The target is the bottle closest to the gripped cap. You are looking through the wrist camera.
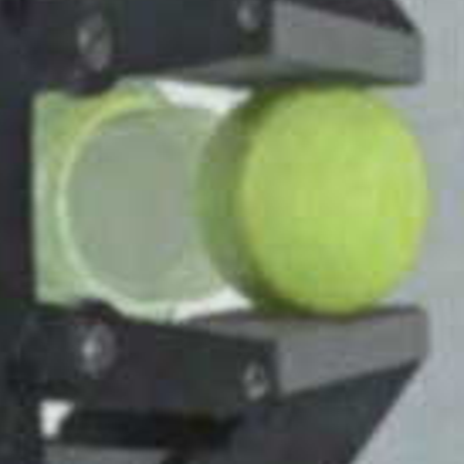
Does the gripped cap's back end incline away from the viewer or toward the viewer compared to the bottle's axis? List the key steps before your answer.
Leading end at [293, 199]
10 mm back along its center line: [330, 197]
If it were straight, that would be at [340, 196]
The difference has a component of 9.6 px toward the viewer
At about 5.85 px/mm, that's 9.6 / 5.85 = 1.6 mm
Its back end leans asin(1.6 / 10) = 9° that way, so its leading end points away from the viewer
=> toward
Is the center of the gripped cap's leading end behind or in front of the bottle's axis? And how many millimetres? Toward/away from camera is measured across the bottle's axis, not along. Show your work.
Leading end at [293, 199], bottle at [187, 202]
Gap along the axis ≈ 8.0 mm
Pushed straight on, it lands at [258, 201]
Its miss has a component of 70.2 px away from the viewer
Scale that way ≈ 5.88 px/mm
Offset = 70.2 / 5.88 = 11.9 mm
=> behind, 11.9 mm
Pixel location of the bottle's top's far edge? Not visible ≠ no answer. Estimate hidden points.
[263, 198]
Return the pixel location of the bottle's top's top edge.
[183, 102]
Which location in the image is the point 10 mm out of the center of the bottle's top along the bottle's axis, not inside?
[230, 200]
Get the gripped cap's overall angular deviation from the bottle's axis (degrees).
9°
